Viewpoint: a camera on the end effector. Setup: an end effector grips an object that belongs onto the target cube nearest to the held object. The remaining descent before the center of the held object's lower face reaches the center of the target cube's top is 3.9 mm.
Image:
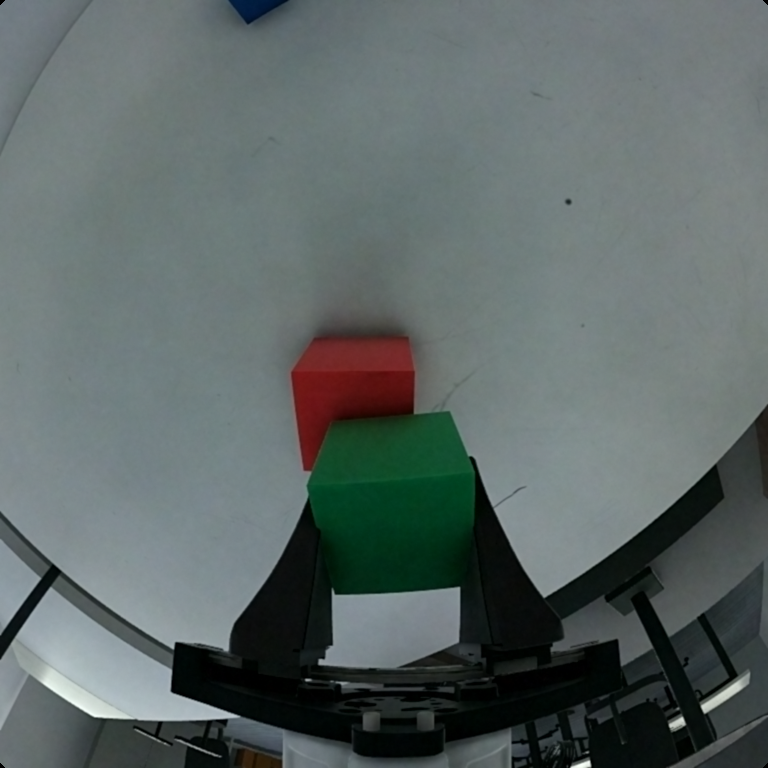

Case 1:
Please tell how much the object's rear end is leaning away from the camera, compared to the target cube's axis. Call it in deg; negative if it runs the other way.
-6

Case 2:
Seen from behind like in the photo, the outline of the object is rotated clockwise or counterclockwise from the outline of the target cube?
counterclockwise

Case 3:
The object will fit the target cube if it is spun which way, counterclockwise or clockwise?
clockwise

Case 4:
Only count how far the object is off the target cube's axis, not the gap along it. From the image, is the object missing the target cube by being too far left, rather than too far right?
No

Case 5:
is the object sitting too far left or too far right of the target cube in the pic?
too far right

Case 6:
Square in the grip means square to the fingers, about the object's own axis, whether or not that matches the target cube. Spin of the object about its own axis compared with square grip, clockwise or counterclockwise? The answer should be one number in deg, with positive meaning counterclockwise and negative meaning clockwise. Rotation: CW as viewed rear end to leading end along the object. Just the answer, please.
+5

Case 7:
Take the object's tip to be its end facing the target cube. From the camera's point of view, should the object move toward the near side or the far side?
Toward the near side.

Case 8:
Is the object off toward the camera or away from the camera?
away from the camera

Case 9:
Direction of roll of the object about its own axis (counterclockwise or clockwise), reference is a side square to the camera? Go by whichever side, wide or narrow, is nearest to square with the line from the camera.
Counterclockwise
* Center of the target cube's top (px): (354,425)
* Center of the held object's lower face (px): (395,468)
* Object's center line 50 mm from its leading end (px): (396,543)
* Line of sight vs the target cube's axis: 30 degrees
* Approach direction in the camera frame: [0.01, -0.39, 0.92]
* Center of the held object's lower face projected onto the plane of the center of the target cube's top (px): (395,462)
